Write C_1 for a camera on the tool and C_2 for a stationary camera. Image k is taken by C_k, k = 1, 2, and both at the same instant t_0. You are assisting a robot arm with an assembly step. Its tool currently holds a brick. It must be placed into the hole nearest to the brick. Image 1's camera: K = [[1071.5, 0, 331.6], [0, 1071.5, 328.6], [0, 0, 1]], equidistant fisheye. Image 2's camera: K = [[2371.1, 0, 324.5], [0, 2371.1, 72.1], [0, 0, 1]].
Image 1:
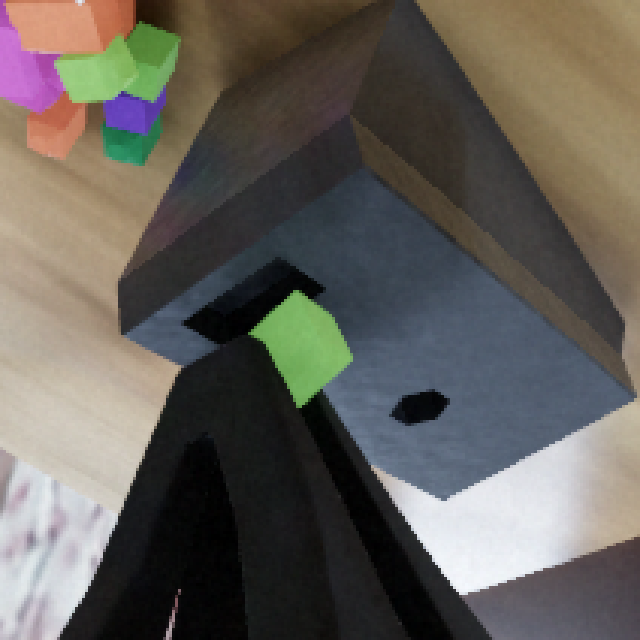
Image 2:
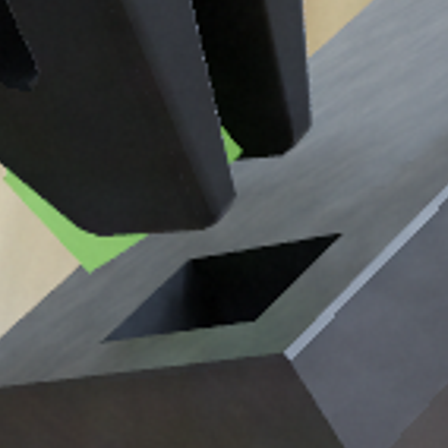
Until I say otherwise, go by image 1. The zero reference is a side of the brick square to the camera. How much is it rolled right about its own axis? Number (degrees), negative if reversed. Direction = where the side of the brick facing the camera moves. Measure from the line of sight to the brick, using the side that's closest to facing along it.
-26
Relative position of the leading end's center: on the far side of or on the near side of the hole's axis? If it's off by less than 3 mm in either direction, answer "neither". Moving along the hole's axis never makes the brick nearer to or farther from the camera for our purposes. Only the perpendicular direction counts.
neither
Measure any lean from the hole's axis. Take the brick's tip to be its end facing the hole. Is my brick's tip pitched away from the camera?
Yes.
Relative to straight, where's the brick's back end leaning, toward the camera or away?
It's leaning toward the camera.
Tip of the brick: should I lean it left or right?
Right.
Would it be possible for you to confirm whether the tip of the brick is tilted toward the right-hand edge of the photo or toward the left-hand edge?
It is tilted toward the left-hand edge.
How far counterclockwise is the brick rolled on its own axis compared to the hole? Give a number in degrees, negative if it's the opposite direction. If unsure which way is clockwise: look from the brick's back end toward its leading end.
-1
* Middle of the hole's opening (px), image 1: (253, 306)
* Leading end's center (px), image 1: (273, 339)
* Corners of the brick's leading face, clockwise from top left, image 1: (214, 364), (296, 289), (332, 315), (252, 387)
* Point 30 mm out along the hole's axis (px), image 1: (283, 485)
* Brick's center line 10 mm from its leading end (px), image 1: (293, 387)
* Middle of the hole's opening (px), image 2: (219, 288)
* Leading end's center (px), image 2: (167, 210)
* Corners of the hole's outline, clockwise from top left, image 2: (100, 343), (188, 259), (344, 232), (254, 321)
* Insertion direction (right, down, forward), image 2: [0.50, 0.83, 0.25]
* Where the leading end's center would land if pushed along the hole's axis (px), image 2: (213, 283)
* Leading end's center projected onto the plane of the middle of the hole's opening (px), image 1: (266, 303)
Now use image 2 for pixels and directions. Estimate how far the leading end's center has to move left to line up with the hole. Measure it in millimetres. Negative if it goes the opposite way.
-0.1
